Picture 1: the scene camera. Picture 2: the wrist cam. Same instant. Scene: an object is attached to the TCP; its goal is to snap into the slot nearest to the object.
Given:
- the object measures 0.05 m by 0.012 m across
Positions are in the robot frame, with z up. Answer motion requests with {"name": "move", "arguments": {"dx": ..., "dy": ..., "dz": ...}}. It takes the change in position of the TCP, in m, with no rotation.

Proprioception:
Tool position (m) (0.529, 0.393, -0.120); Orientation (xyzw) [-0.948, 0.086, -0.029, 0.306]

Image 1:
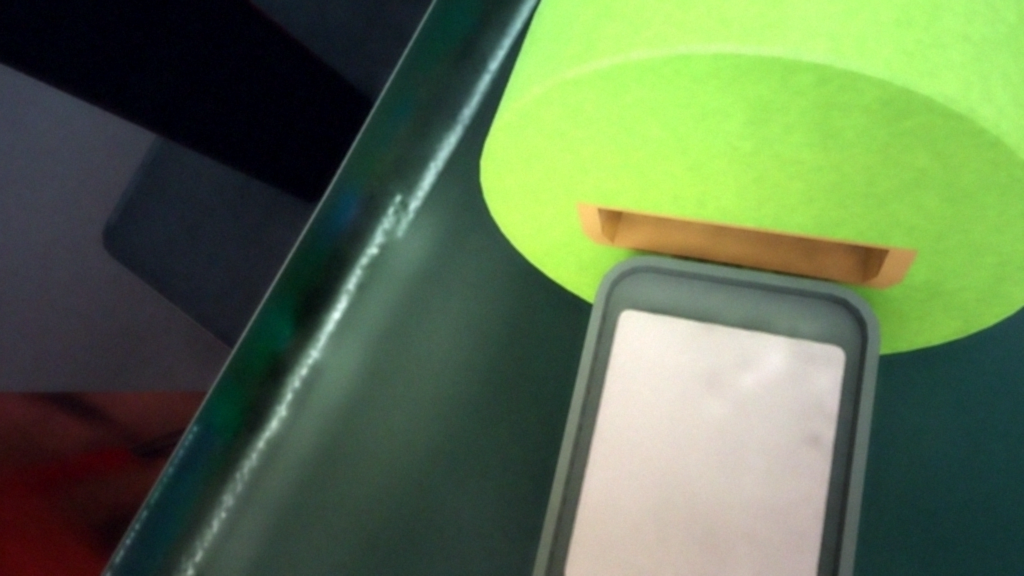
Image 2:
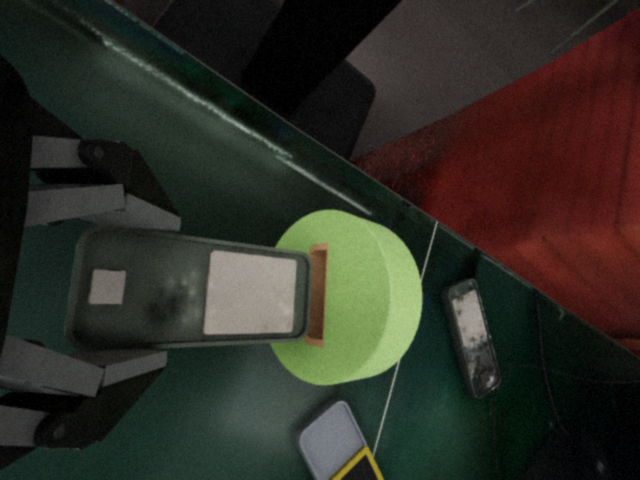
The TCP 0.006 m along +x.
{"name": "move", "arguments": {"dx": 0.006, "dy": 0.000, "dz": 0.000}}
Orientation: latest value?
[-0.948, 0.086, -0.029, 0.306]
